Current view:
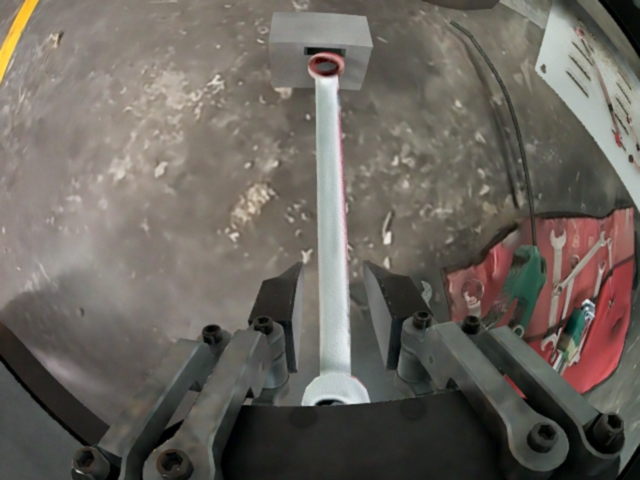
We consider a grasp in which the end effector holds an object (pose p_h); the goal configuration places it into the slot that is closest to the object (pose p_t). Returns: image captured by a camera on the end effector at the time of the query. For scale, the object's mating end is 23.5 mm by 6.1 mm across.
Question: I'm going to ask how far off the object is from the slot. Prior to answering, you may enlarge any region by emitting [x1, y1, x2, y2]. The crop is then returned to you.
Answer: [270, 30, 390, 150]
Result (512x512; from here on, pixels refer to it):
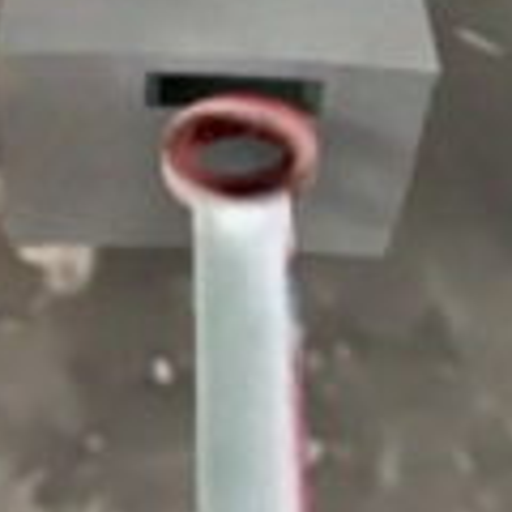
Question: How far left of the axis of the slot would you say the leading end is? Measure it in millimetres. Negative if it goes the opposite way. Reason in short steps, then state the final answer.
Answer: Leading end at (237, 108), slot at (234, 92)
Gap along the axis ≈ 3.7 mm
Pushed straight in, it lands at (236, 94)
Its miss has a component of 1.8 px right
Scale that way ≈ 6.27 px/mm
Offset = 1.8 / 6.27 = 0.3 mm
Final answer: -0.3
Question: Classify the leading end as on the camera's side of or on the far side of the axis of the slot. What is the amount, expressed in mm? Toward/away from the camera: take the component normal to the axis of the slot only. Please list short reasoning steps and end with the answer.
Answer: Leading end at (237, 108), slot at (234, 92)
Gap along the axis ≈ 3.7 mm
Pushed straight in, it lands at (236, 94)
Its miss has a component of 1.5 px away from the camera
Scale that way ≈ 4.55 px/mm
Offset = 1.5 / 4.55 = 0.3 mm
Final answer: far side, 0.3 mm
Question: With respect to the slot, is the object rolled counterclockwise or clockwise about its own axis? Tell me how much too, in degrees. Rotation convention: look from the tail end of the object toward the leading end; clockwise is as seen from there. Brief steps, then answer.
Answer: Across its leading end, its midline runs from (202, 109) to (271, 106)
Matched to the slot, that would run from (202, 106) to (271, 109)
So it's rolled about 7° counterclockwise
Final answer: counterclockwise, 7°
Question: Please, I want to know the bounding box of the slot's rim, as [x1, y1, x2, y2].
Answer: [157, 74, 312, 112]
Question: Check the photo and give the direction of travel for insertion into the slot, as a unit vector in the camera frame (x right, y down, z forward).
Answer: [-0.02, -0.97, 0.25]
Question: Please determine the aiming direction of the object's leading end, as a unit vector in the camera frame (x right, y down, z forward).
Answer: [-0.02, -0.97, 0.25]
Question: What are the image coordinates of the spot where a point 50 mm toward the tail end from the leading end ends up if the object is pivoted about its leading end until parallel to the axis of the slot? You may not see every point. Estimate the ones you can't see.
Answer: (249, 336)
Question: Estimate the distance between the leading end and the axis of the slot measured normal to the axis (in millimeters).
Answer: 0.4 mm
